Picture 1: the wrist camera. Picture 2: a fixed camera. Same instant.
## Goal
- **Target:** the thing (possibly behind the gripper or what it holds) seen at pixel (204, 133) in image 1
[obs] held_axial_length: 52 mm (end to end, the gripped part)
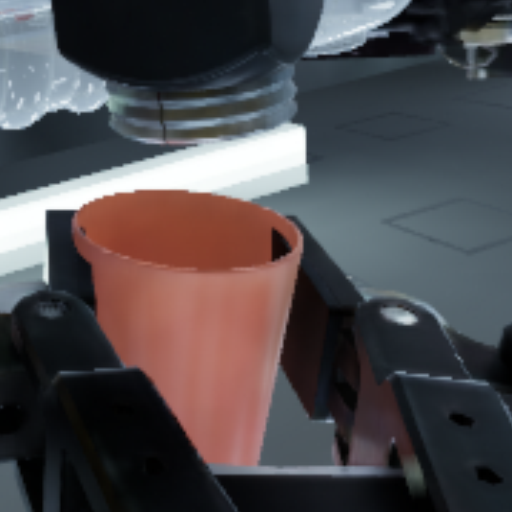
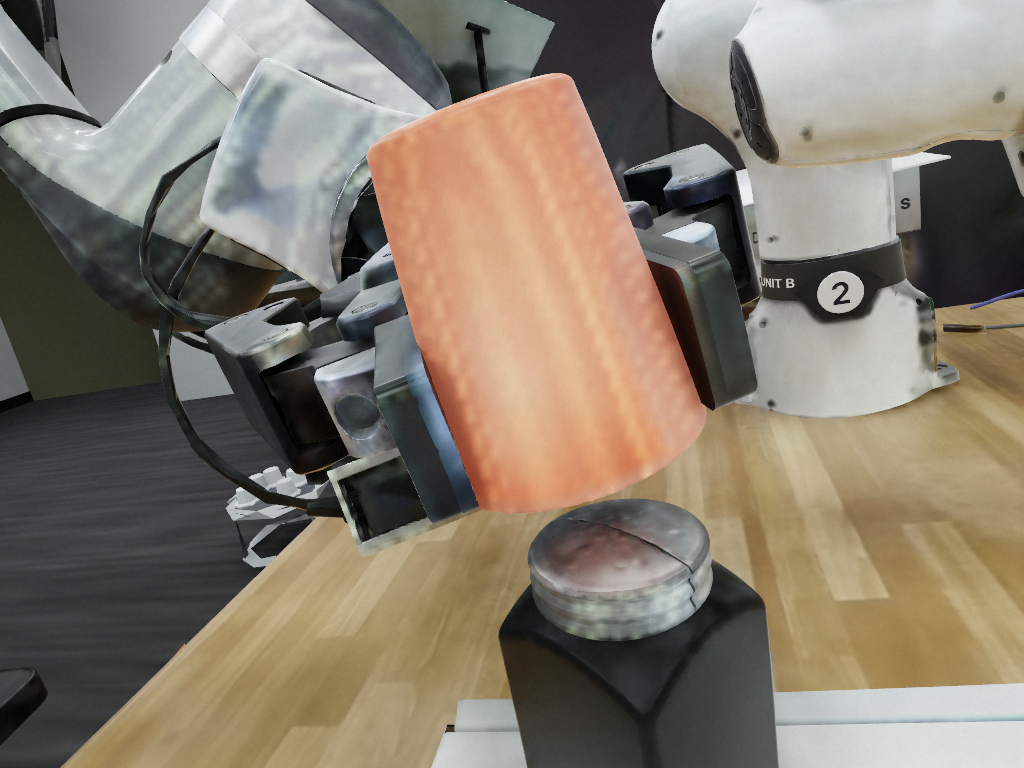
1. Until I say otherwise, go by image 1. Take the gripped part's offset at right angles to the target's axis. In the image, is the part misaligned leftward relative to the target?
Yes

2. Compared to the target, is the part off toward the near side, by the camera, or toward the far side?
Toward the far side, 3 mm.

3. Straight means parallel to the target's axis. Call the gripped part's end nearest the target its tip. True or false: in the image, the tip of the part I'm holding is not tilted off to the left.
True

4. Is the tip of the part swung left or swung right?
It's swung right.

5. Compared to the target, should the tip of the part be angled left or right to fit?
Left.
